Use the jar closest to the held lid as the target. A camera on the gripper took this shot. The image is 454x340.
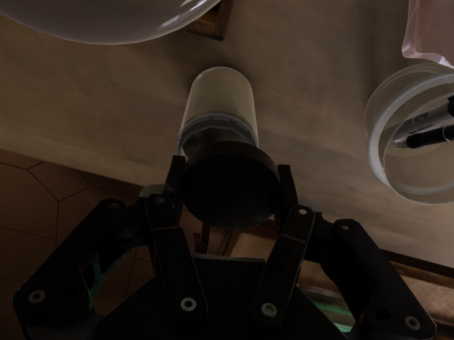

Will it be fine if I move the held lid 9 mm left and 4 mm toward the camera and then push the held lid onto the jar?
No. Tilt the held lid's rear end 3° toward the camera, pivoting on its leading end. Then make that move, and push it straight on.

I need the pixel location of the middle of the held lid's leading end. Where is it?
[231, 180]

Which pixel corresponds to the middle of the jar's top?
[216, 162]

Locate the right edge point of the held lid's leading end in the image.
[279, 183]

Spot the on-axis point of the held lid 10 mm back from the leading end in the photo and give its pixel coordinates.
[230, 191]

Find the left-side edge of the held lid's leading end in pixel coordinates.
[182, 176]

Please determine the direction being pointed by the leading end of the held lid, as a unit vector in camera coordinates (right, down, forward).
[0.03, -0.59, 0.80]

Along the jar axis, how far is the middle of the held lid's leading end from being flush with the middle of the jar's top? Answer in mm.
11 mm

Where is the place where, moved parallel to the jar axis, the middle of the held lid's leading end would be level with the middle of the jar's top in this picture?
[231, 168]
